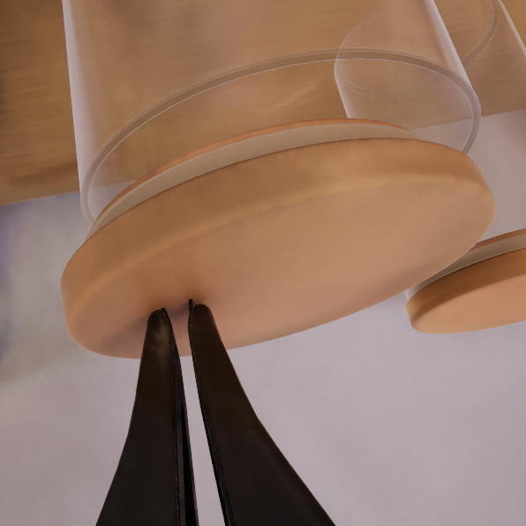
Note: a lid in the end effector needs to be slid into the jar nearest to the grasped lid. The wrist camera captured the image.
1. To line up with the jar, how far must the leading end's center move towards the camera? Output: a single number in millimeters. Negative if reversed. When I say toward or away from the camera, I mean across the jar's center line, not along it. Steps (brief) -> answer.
Leading end at (262, 218), jar at (281, 185)
Gap along the axis ≈ 5.6 mm
Pushed straight in, it lands at (258, 199)
Its miss has a component of 8.2 px farther from the camera
Scale that way ≈ 1.66 px/mm
Offset = 8.2 / 1.66 = 4.9 mm
Final answer: 4.9
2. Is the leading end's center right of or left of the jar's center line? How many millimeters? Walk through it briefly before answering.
Leading end at (262, 218), jar at (281, 185)
Gap along the axis ≈ 5.6 mm
Pushed straight in, it lands at (258, 199)
Its miss has a component of 25.7 px left
Scale that way ≈ 3.87 px/mm
Offset = 25.7 / 3.87 = 6.6 mm
Final answer: 6.6 mm left
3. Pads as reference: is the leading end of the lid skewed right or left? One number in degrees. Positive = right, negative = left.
-2
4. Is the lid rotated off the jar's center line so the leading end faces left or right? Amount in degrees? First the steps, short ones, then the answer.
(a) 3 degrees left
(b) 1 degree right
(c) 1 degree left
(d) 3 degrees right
Leading end at (262, 218)
20 mm back along its center line: (284, 290)
If it were straight, that would be at (279, 291)
The difference has a component of 4.4 px right
At about 4.09 px/mm, that's 4.4 / 4.09 = 1.1 mm
Its rear end leans asin(1.1 / 20) = 3° that way, so its leading end points left
Final answer: a
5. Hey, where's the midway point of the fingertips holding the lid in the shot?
(179, 319)
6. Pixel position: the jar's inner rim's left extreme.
(100, 229)
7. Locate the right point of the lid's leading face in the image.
(431, 169)
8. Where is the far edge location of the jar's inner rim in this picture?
(293, 249)
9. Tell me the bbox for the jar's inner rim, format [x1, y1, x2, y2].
[89, 60, 472, 259]
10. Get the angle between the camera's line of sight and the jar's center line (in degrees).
64
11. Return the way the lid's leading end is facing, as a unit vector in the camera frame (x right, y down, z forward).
[-0.23, -0.87, 0.44]
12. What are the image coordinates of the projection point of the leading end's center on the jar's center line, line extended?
(286, 205)
